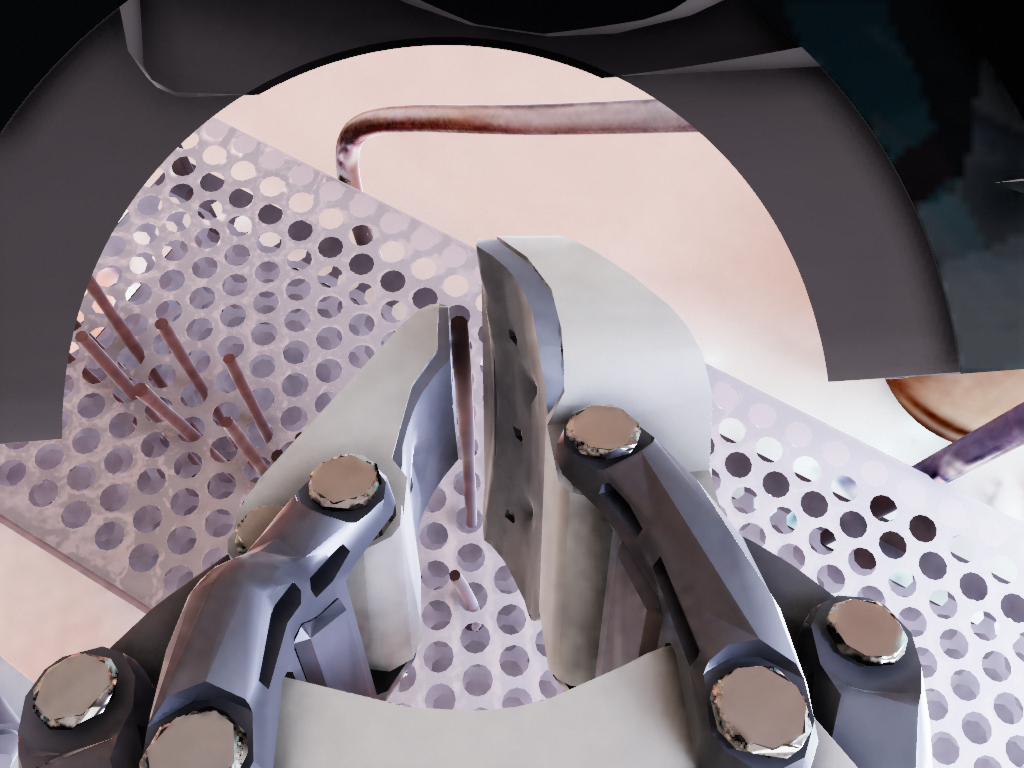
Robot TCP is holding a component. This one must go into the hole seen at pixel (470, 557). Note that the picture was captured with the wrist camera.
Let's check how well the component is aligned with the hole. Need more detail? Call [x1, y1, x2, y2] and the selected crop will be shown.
[410, 450, 550, 590]
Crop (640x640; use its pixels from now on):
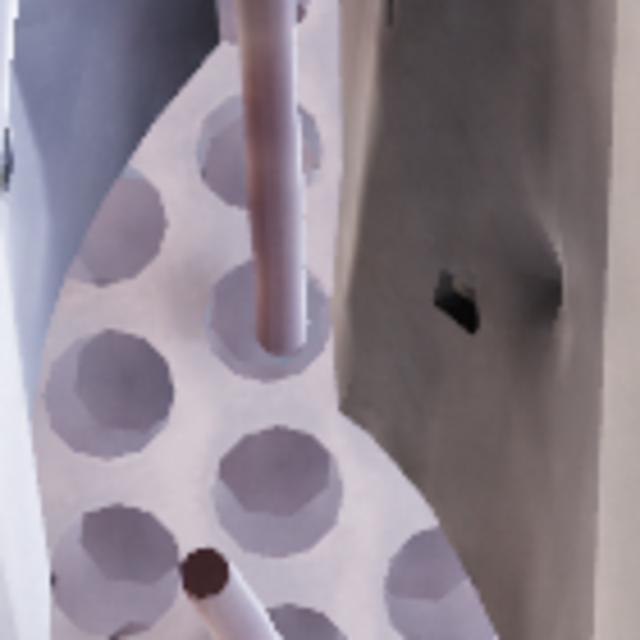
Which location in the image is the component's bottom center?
[281, 330]
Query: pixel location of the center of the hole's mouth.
[278, 492]
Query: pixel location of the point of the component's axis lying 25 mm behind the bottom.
[274, 214]
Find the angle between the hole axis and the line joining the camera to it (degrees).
12
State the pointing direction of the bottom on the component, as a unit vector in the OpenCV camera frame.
[-0.03, 0.40, 0.91]
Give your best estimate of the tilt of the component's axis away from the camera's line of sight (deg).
15
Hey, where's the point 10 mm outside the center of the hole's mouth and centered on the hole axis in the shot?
[276, 456]
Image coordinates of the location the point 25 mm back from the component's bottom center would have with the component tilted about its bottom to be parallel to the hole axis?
[276, 217]
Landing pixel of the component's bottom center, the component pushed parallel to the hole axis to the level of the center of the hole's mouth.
[281, 346]
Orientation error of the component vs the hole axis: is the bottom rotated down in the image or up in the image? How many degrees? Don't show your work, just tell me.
0°
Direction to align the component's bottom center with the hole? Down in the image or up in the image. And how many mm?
9.0 mm down
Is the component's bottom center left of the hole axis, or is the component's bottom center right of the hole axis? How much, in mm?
0.1 mm right
